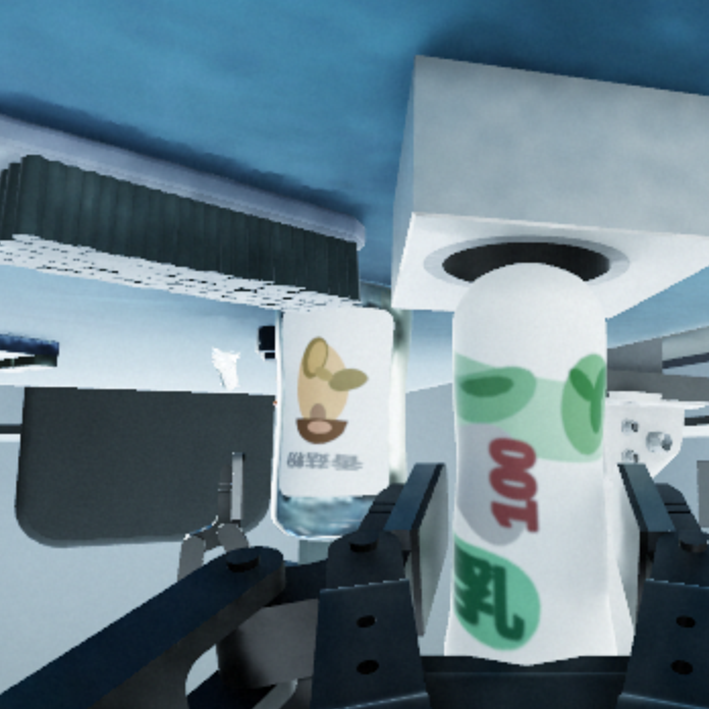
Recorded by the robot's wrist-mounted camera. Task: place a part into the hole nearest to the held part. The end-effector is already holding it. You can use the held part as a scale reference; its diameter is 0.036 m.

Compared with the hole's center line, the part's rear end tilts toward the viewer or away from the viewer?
Toward

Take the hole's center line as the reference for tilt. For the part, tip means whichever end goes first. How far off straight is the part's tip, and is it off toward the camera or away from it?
8.3°, away from the camera

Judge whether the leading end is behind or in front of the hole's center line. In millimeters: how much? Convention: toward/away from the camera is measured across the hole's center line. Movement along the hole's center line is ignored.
Behind, 0.3 mm
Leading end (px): (529, 278)
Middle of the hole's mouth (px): (526, 268)
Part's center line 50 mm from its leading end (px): (529, 486)
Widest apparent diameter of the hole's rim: 169 px
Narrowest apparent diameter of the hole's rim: 46 px
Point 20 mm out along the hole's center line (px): (527, 349)
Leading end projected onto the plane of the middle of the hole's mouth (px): (528, 268)
